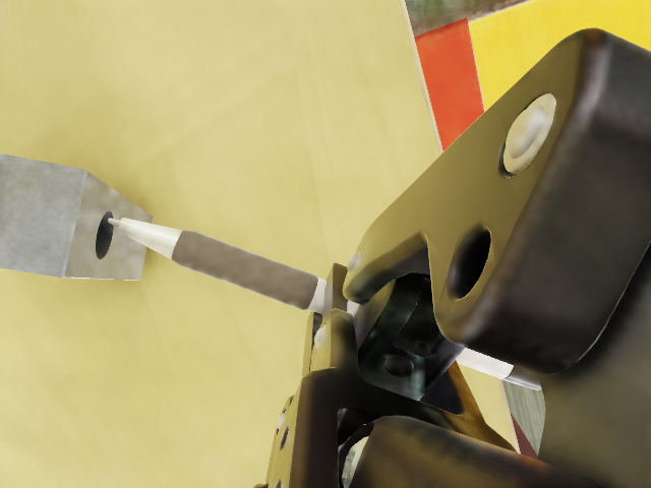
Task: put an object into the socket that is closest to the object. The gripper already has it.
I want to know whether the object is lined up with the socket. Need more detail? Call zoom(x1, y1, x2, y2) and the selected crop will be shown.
zoom(40, 50, 280, 290)
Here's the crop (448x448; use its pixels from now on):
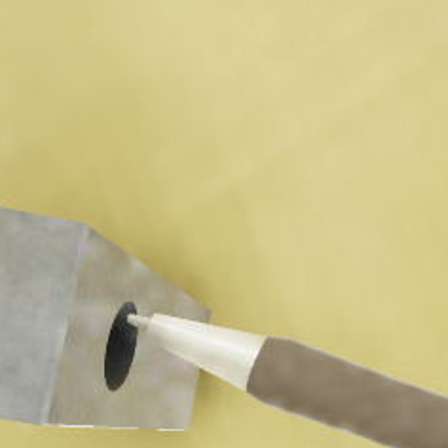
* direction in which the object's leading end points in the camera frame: [-0.93, -0.35, -0.13]

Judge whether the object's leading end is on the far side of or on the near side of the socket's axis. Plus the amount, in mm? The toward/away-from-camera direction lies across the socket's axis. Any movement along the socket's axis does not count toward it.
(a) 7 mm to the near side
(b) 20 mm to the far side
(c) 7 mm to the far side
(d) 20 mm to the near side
a
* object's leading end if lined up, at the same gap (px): (138, 349)
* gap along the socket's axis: 2 mm
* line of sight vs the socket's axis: 73 degrees
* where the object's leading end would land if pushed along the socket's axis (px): (112, 315)
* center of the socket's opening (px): (122, 346)
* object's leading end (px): (129, 318)
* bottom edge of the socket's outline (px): (113, 391)
